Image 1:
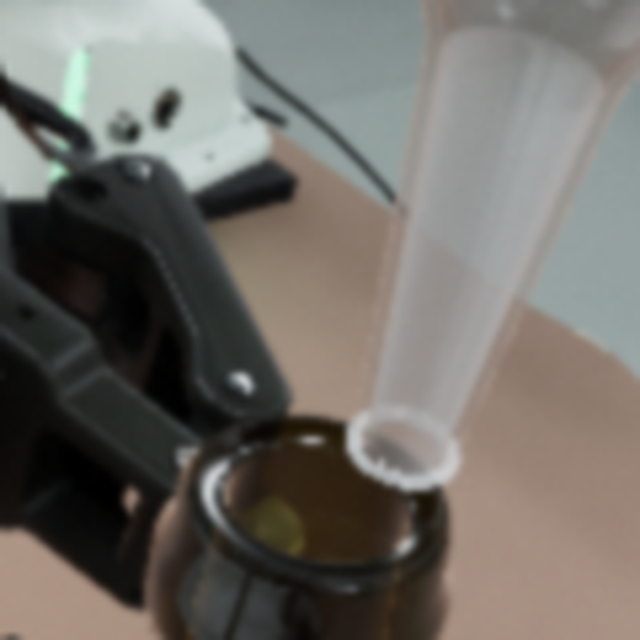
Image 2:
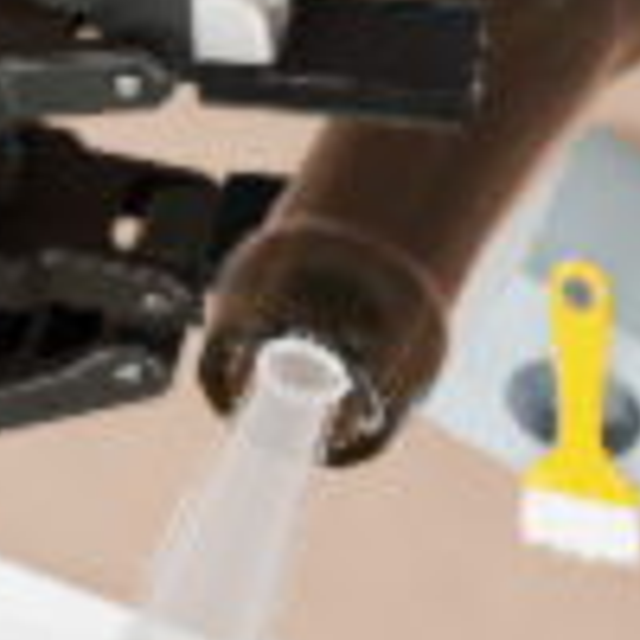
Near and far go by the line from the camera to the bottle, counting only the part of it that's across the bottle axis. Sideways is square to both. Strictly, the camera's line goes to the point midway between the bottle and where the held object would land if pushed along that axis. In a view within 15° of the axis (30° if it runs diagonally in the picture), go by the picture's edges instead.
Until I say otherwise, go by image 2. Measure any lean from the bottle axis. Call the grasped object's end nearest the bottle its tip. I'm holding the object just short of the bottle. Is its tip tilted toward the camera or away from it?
Toward the camera.

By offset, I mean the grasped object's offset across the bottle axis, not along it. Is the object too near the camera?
Yes

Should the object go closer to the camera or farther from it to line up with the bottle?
Farther

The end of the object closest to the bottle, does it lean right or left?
It leans left.
